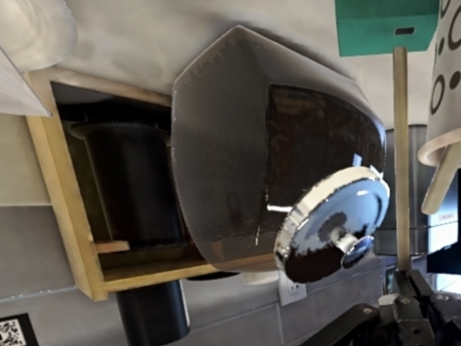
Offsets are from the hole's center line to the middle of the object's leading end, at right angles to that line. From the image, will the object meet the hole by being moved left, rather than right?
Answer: No

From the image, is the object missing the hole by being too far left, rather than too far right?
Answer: Yes

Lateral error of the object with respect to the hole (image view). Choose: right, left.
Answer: Left

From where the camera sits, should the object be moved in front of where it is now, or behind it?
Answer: behind

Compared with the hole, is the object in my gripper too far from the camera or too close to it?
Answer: It's too close to the camera.
